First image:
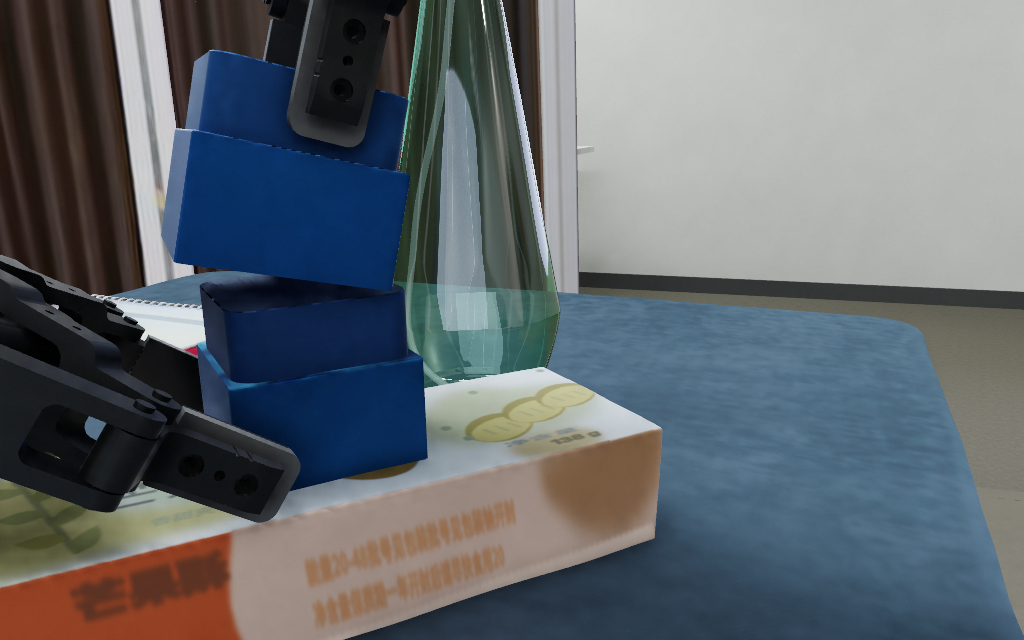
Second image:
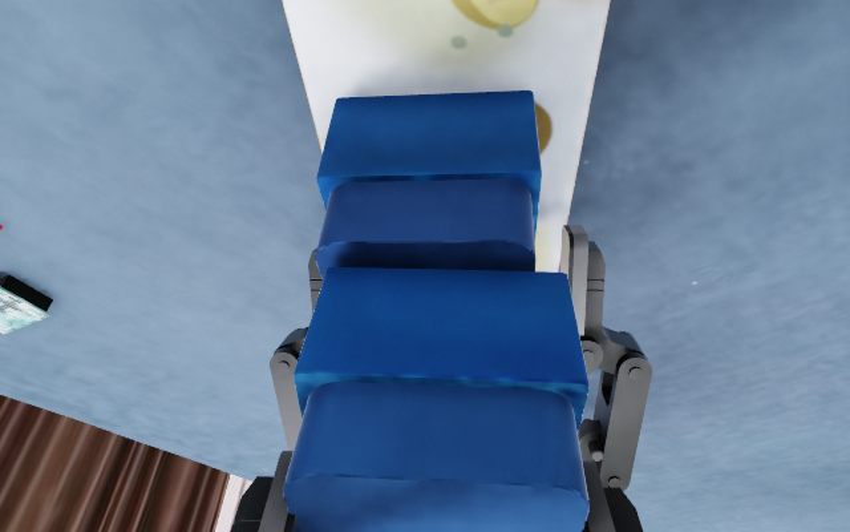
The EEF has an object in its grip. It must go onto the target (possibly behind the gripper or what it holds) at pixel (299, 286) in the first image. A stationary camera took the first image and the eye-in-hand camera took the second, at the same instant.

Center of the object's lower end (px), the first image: (271, 262)
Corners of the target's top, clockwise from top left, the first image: (194, 281), (354, 265), (413, 290), (227, 314)
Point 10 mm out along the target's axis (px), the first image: (297, 257)
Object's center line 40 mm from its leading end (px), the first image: (290, 141)
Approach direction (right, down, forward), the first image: [0.02, 0.97, 0.24]
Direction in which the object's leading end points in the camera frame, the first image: [-0.19, 0.97, 0.14]
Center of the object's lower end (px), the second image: (444, 354)
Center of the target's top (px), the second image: (430, 307)
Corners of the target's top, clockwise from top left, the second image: (306, 242), (539, 239), (527, 359), (349, 357)
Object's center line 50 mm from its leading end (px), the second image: (437, 516)
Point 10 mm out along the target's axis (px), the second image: (428, 337)
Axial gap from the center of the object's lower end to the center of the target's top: 10 mm
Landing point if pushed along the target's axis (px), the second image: (446, 326)
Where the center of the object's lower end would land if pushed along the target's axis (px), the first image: (274, 291)

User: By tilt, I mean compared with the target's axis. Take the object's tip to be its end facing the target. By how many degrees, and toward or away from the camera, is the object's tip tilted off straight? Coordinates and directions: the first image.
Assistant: 2 degrees, toward the camera.

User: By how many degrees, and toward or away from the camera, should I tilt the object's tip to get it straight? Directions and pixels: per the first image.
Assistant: 2 degrees, away from the camera.

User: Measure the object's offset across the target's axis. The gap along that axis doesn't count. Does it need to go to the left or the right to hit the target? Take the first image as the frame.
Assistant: right

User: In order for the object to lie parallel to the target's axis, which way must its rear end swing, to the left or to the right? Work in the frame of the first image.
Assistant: Left

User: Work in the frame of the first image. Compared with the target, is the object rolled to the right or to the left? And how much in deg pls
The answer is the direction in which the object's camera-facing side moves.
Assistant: Left, 3°

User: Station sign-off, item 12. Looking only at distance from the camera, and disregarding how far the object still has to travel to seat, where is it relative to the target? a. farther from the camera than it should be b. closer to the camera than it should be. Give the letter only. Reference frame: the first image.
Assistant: b

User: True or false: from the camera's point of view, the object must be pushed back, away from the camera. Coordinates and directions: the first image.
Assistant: True
